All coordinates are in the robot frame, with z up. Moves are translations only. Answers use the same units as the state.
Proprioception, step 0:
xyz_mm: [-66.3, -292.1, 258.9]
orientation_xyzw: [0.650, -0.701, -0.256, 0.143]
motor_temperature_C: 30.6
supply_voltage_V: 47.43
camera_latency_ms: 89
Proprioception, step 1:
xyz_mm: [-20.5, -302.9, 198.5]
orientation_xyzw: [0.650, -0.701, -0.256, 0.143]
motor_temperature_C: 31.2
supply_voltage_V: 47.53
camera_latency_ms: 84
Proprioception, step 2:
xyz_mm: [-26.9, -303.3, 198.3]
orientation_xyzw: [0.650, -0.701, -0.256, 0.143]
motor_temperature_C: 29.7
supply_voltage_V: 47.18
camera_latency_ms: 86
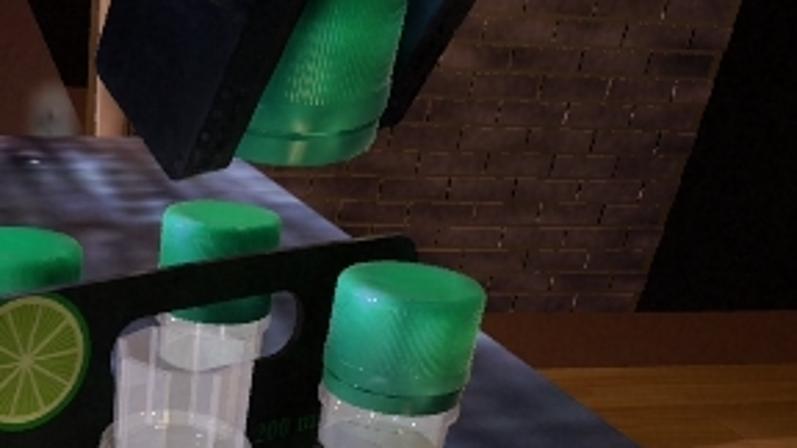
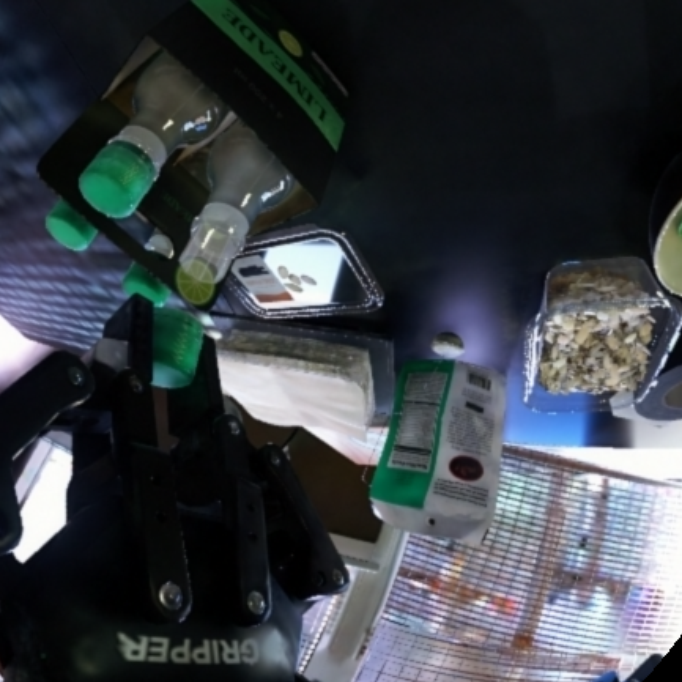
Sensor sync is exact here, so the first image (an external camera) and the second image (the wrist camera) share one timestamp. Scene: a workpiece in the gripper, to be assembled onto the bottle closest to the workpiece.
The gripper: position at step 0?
[-66.3, -292.1, 258.9]
